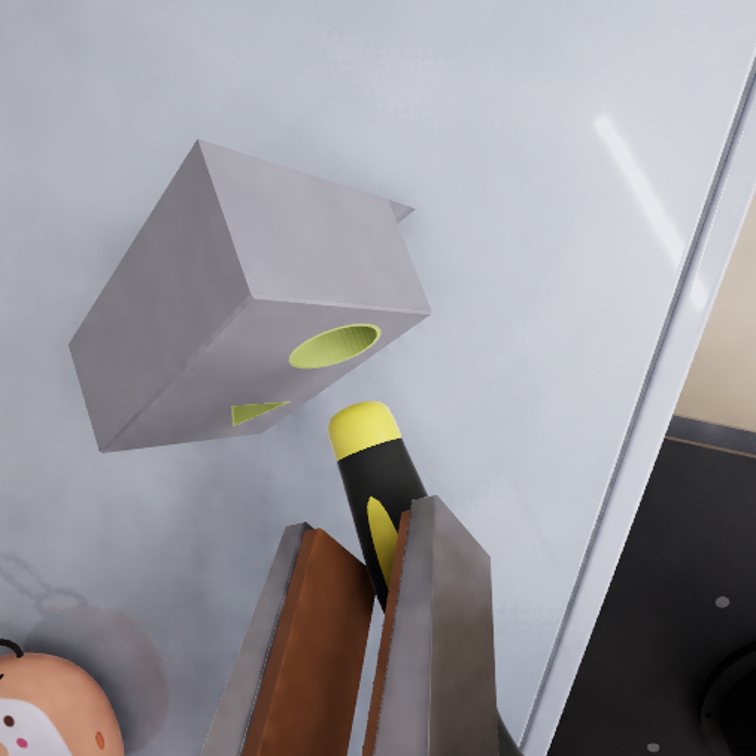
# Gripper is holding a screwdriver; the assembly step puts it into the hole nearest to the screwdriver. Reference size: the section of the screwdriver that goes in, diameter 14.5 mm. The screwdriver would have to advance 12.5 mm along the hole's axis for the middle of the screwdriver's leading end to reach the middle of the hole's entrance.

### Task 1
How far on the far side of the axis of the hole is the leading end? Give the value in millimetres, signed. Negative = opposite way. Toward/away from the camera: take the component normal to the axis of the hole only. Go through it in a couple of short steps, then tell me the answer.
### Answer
Leading end at (353, 406), hole at (335, 347)
Gap along the axis ≈ 12.5 mm
Pushed straight in, it lands at (332, 348)
Its miss has a component of 0.1 px further from the camera
Scale that way ≈ 1.75 px/mm
Offset = 0.1 / 1.75 = 0.1 mm
So: 0.1
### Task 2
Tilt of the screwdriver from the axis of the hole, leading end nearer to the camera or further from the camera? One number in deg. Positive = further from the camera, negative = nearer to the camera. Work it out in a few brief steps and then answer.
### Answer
If it were straight, the screwdriver would be seen about 76° from end-on
It's seen about 80° from end-on
Its back end leans 80 - 76 = 4° further from the camera, so its leading end points nearer to the camera
So: -4
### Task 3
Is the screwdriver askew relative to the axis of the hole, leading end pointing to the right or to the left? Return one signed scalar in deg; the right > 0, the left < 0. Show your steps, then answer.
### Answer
Leading end at (353, 406)
20 mm back along its center line: (388, 502)
If it were straight, that would be at (387, 502)
The difference has a component of 0.8 px to the right
At about 5.19 px/mm, that's 0.8 / 5.19 = 0.2 mm
Its back end leans asin(0.2 / 20) = 1° that way, so its leading end points to the left
So: -1
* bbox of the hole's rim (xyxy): [293, 325, 376, 366]
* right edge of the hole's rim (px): (377, 333)
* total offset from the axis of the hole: 0.6 mm
